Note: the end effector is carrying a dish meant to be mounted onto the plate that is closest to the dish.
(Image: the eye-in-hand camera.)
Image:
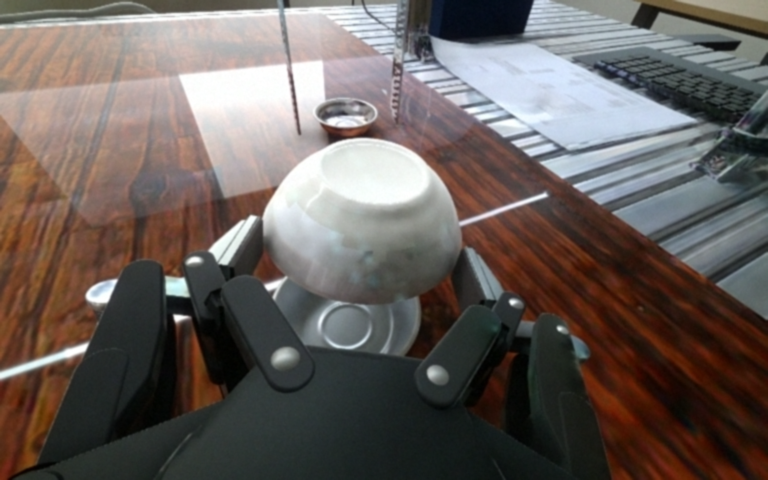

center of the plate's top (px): (346, 305)
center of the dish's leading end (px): (366, 221)
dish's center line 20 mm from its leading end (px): (371, 190)
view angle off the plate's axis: 33 degrees
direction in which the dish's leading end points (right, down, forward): [-0.15, 0.69, 0.70]
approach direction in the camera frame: [-0.06, 0.69, 0.72]
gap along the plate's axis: 28.9 mm
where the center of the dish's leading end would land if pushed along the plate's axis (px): (365, 258)
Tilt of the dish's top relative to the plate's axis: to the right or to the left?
right
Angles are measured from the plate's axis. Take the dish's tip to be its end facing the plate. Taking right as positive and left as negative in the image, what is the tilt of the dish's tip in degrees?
-5°
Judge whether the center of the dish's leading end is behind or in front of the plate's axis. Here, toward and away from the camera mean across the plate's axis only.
behind
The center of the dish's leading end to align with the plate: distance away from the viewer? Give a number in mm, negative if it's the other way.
-30.6
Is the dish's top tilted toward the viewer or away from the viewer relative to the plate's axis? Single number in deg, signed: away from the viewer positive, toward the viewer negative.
0
